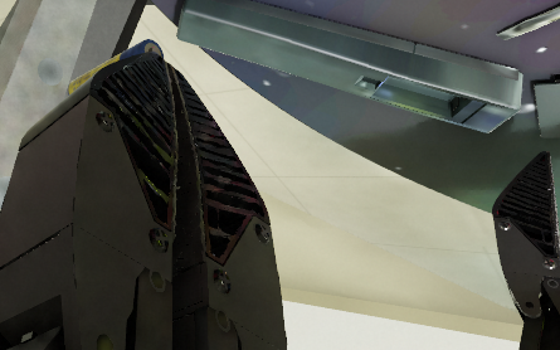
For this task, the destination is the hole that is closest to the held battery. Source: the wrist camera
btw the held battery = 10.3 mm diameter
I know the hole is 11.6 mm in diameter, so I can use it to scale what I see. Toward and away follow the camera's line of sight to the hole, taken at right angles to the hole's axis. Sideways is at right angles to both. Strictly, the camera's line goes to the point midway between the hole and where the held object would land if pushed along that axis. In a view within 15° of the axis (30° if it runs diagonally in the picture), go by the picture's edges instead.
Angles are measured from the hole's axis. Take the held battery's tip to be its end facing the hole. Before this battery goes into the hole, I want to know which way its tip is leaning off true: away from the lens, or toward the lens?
Toward the lens
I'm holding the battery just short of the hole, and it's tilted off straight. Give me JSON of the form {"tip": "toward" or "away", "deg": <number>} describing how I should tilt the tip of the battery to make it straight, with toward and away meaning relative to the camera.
{"tip": "away", "deg": 5}
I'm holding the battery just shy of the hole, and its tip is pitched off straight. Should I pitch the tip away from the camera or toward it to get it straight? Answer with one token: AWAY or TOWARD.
AWAY
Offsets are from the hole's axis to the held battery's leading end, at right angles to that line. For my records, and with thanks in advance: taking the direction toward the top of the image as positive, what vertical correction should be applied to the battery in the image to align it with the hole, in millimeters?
+12.6 mm
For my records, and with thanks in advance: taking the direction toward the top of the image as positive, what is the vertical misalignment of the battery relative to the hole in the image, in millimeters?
-12.6 mm
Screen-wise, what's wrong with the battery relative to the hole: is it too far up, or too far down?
It's too far down on the screen.
